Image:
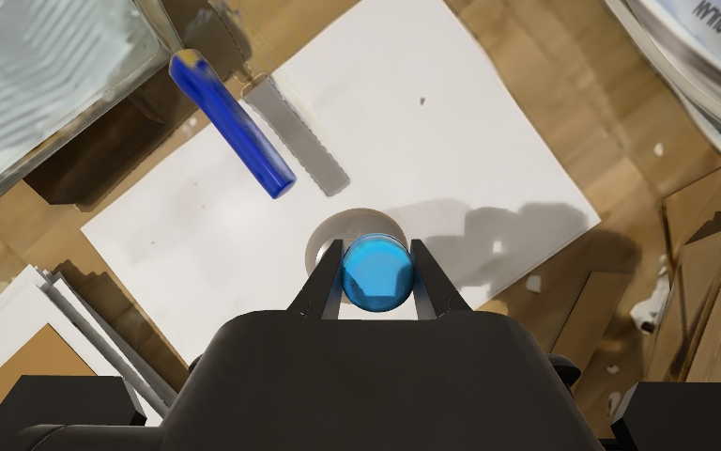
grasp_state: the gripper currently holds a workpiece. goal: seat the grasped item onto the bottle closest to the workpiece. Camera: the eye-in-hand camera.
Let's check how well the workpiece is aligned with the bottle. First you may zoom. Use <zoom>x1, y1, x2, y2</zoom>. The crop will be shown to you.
<zoom>250, 120, 470, 340</zoom>
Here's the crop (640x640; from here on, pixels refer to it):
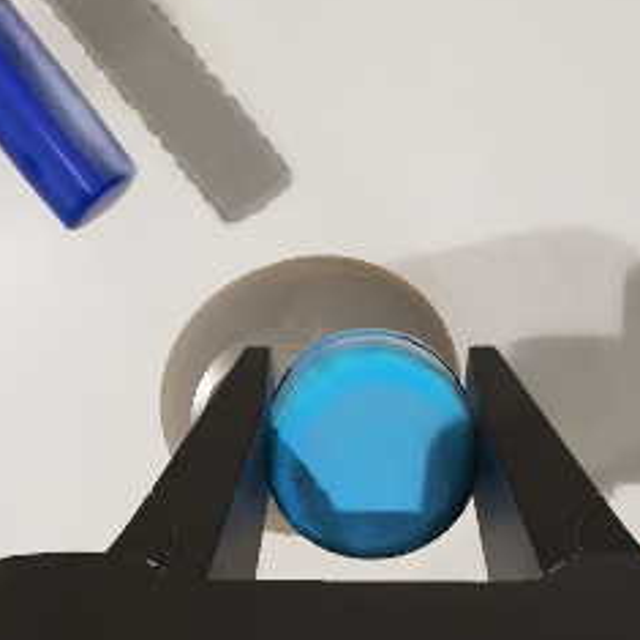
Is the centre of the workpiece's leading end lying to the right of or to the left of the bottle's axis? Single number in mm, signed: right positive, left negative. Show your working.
Leading end at [369, 429], bottle at [279, 433]
Gap along the axis ≈ 4.1 mm
Pushed straight on, it lands at [369, 424]
Its miss has a component of 89.7 px right
Scale that way ≈ 6.21 px/mm
Offset = 89.7 / 6.21 = 14.4 mm
Answer: 14.4
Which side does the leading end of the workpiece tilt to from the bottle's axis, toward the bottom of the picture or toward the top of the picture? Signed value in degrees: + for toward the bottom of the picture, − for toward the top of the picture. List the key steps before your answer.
Leading end at [369, 429]
10 mm back along its center line: [372, 446]
If it were straight, that would be at [370, 443]
The difference has a component of 3.5 px toward the bottom of the picture
At about 6.75 px/mm, that's 3.5 / 6.75 = 0.5 mm
Its rear end leans asin(0.5 / 10) = 3° that way, so its leading end points toward the top of the picture
Answer: -3
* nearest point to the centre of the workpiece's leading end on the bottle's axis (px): [277, 438]
